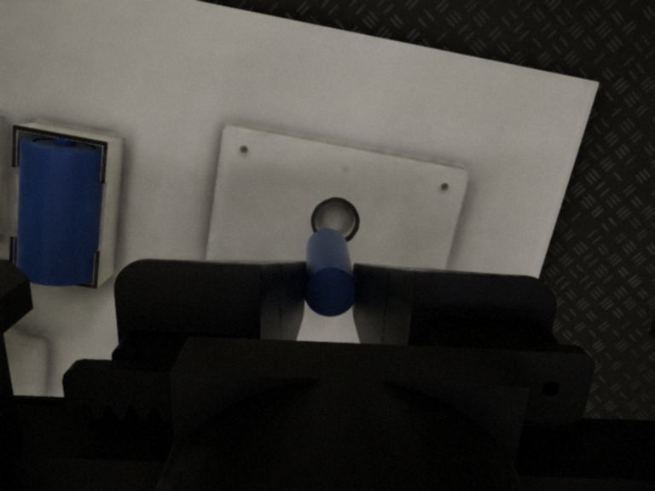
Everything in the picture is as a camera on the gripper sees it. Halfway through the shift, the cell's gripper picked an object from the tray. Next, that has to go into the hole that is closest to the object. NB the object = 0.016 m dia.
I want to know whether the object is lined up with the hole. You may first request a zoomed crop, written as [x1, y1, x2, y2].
[270, 170, 400, 300]
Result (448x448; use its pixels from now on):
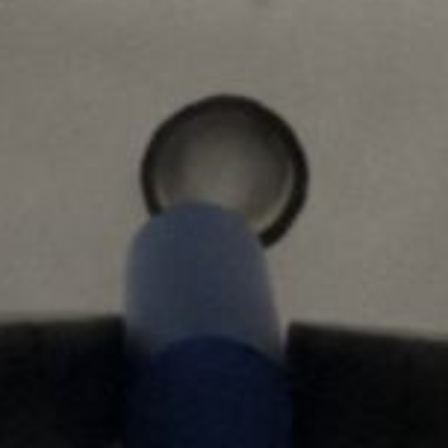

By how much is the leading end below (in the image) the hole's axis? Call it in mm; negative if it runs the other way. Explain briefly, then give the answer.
Leading end at [196, 269], hole at [224, 178]
Gap along the axis ≈ 35.5 mm
Pushed straight in, it lands at [193, 194]
Its miss has a component of 16.1 px down in the image
Scale that way ≈ 7.37 px/mm
Offset = 16.1 / 7.37 = 2.2 mm
So: 2.2

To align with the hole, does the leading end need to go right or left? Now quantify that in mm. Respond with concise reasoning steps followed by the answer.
Leading end at [196, 269], hole at [224, 178]
Gap along the axis ≈ 35.5 mm
Pushed straight in, it lands at [193, 194]
Its miss has a component of 30.8 px left
Scale that way ≈ 7.63 px/mm
Offset = 30.8 / 7.63 = 4.0 mm
So: Right, 4.0 mm
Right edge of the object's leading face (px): [266, 269]
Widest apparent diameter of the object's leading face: 142 px
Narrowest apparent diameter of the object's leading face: 134 px
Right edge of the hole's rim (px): [294, 177]
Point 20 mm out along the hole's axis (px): [228, 216]
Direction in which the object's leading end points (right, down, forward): [-0.02, -0.27, 0.96]
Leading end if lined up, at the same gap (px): [232, 251]
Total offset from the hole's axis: 4.6 mm
